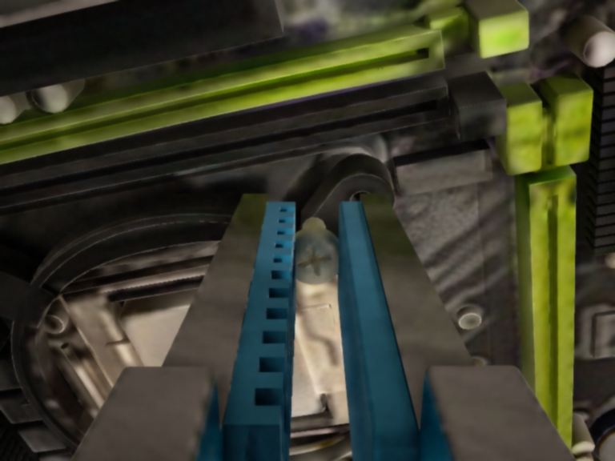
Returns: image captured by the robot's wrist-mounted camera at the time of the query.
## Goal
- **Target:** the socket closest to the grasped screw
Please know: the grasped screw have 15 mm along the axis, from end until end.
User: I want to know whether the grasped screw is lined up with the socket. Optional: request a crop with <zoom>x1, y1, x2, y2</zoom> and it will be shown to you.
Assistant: <zoom>220, 180, 390, 350</zoom>
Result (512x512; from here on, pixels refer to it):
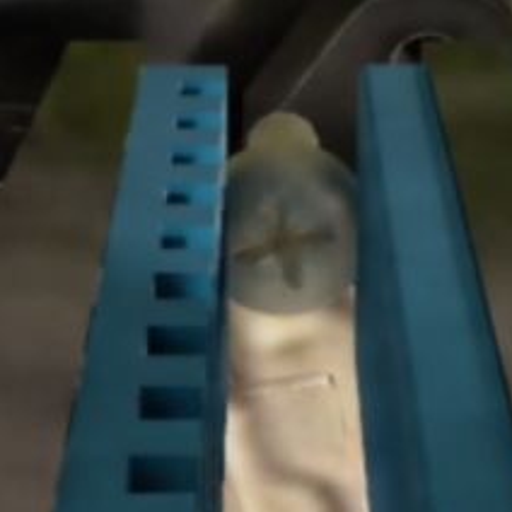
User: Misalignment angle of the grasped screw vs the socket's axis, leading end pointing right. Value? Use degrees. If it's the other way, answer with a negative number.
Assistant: -1
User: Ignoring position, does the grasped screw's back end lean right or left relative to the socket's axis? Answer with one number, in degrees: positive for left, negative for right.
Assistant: -1
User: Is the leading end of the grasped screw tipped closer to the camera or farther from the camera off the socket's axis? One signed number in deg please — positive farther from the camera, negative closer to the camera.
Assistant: 16
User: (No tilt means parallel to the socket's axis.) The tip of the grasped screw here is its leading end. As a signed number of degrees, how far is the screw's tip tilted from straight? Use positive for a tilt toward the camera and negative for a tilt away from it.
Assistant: -16°
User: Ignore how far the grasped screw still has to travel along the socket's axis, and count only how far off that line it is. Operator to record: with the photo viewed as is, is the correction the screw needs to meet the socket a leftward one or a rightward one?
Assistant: Rightward
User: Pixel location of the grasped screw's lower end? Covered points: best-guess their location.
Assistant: [282, 143]
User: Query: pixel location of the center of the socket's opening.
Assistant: [428, 67]
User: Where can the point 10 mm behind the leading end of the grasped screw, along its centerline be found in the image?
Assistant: [283, 205]
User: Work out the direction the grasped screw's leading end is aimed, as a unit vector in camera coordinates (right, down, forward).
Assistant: [0.01, -0.32, 0.95]
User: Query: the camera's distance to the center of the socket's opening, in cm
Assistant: 10.7 cm
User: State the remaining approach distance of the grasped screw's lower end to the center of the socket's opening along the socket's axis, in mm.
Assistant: 7.9 mm
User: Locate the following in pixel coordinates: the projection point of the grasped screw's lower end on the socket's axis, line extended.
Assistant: [438, 142]
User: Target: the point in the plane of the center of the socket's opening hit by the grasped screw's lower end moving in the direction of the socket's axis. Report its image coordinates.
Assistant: [281, 68]
